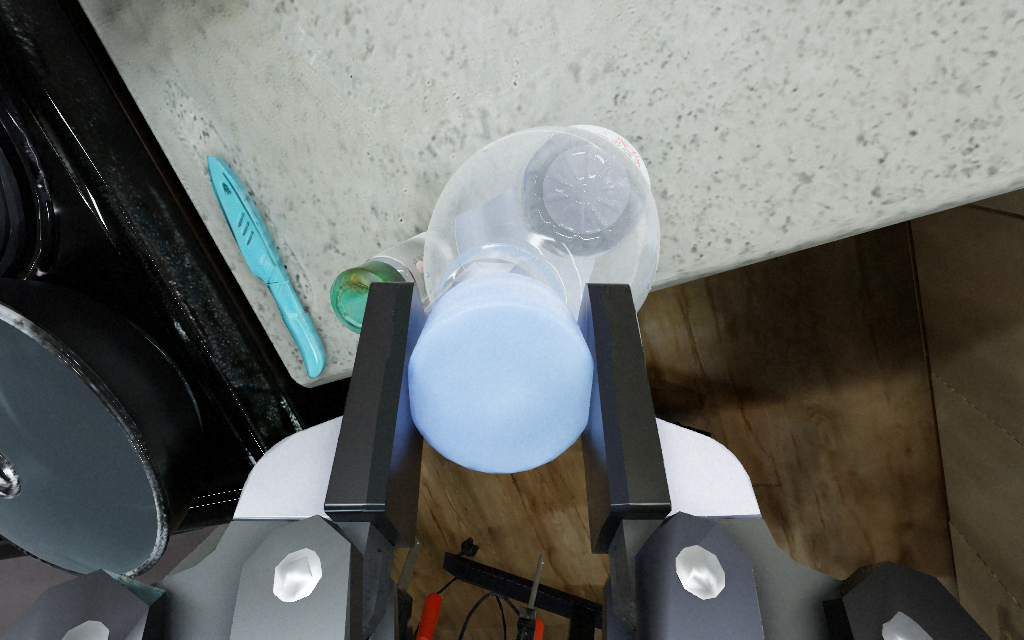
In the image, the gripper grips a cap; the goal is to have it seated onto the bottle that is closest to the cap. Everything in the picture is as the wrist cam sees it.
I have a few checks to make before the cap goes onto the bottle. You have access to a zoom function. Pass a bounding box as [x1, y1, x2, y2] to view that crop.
[400, 220, 680, 500]
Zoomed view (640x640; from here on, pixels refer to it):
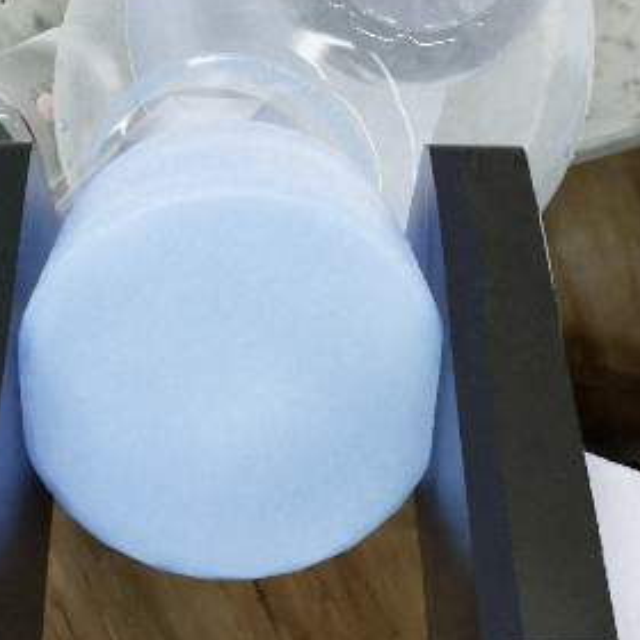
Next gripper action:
Swing the cap's rear end 14° left and 5° down in the image, pivoting on its leading end. Move the cap 6.2 mm left. Then guide it straight on.
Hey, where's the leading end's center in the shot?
(232, 297)
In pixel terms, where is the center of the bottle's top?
(178, 268)
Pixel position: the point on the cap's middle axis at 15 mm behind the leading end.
(232, 374)
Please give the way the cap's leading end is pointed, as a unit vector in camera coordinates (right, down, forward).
[-0.02, -0.29, 0.96]
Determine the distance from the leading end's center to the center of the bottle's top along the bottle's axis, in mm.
4.9 mm
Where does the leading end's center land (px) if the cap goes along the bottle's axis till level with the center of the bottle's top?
(246, 273)
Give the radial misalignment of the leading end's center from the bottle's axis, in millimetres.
6.2 mm
